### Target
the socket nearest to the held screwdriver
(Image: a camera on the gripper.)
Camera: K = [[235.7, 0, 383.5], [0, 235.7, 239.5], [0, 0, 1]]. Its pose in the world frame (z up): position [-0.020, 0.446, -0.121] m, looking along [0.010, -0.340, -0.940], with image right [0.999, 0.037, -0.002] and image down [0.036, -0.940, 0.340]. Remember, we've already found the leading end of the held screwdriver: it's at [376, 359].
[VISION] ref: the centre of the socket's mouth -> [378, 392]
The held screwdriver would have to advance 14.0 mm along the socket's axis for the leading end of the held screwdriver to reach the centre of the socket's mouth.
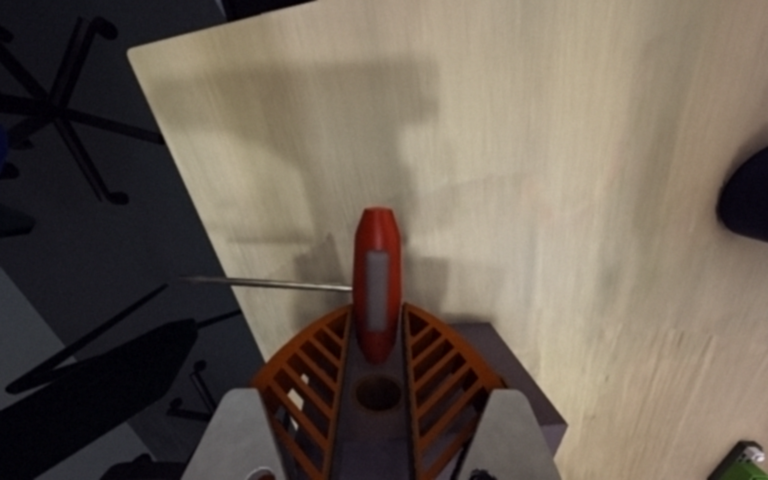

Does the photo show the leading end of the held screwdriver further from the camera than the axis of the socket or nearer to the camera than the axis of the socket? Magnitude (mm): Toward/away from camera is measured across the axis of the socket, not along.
Further, 8.6 mm
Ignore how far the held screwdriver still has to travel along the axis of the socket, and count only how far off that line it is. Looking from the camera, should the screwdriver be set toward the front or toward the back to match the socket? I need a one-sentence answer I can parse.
It should be set toward the front.
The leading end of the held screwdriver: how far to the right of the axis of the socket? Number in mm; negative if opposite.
-2.0
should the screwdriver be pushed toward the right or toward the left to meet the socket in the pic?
toward the right
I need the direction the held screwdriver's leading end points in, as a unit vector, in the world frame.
[0.02, -1.00, 0.02]
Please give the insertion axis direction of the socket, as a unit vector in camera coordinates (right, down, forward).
[-0.04, 0.94, 0.34]
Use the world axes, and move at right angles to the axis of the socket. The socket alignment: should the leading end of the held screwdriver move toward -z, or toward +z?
+z
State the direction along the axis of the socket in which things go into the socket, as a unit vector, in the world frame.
[0.00, -1.00, 0.00]
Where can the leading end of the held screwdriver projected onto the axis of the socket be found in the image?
[379, 373]
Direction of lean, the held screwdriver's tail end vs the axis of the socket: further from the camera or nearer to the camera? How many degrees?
Further, 1 deg
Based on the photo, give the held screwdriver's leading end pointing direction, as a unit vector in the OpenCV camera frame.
[-0.02, 0.95, 0.32]
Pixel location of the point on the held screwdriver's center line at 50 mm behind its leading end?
[377, 278]
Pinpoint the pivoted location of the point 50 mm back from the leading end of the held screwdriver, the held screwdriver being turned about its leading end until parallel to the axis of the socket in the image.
[378, 279]
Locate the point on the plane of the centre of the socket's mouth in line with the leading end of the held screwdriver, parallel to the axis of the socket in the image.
[375, 378]
